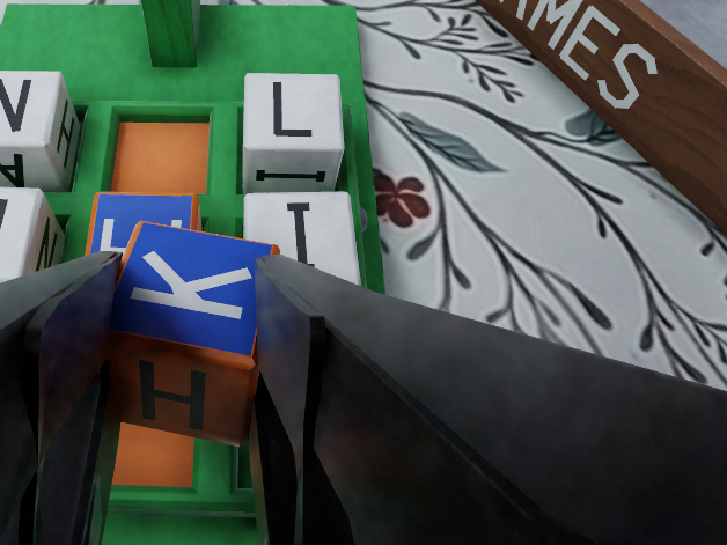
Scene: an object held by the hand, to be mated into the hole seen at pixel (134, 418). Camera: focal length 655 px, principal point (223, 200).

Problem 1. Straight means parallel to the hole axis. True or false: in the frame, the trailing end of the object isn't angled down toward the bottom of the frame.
True
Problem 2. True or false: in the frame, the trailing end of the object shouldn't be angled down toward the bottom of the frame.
False
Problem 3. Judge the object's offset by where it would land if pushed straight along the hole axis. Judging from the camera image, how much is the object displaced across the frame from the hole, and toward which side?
11.6 mm toward the right
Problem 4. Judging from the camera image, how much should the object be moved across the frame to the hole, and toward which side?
11.6 mm toward the left
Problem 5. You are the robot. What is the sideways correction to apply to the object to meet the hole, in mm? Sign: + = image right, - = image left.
-11.6 mm
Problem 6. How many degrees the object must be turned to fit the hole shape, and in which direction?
10° counterclockwise
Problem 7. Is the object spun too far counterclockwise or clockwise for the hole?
Clockwise
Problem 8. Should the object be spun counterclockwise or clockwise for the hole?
Counterclockwise
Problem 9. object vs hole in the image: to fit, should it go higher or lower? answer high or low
low
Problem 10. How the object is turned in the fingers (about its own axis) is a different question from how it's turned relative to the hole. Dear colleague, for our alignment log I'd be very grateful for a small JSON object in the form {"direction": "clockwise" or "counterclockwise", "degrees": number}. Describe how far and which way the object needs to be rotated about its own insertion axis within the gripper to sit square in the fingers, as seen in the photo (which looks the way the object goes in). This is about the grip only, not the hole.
{"direction": "counterclockwise", "degrees": 12}
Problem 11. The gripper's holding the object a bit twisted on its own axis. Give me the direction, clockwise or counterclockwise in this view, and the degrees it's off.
Clockwise, 12°
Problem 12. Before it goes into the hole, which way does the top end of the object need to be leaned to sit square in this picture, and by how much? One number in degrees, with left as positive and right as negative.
4°
